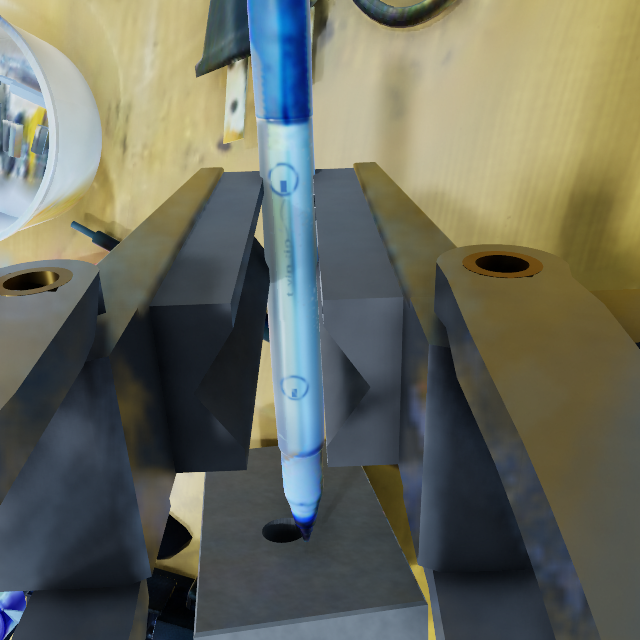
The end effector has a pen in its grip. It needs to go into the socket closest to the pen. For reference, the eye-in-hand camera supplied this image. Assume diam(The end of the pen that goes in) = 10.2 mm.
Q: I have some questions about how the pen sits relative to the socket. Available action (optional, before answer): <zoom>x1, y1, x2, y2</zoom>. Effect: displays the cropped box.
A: <zoom>210, 400, 430, 620</zoom>
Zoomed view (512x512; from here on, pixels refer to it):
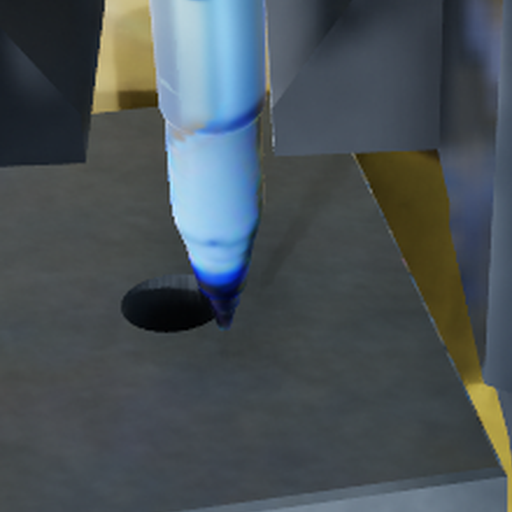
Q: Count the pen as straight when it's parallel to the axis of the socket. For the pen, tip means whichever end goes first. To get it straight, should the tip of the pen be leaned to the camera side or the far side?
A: Lean it 12.2° to the camera side.
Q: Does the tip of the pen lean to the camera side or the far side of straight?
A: It leans to the far side, by 12.2°.
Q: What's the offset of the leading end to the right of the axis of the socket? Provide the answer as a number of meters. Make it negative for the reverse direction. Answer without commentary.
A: 0.005
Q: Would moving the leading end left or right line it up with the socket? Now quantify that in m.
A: Left, 0.005 m
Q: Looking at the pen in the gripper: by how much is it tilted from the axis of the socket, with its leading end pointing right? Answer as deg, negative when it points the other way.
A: 0.1
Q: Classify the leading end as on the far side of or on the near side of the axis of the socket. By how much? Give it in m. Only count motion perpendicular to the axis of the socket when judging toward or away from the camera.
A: Near side, 0.008 m
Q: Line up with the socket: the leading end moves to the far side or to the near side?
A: Far side
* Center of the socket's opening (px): x=173, y=302
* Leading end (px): x=224, y=329
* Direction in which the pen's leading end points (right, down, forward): [0.03, 0.90, 0.43]
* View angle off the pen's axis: 45.0 degrees
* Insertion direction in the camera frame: [0.04, 0.97, 0.23]
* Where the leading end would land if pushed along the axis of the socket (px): x=225, y=344
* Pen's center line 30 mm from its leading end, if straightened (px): x=209, y=52
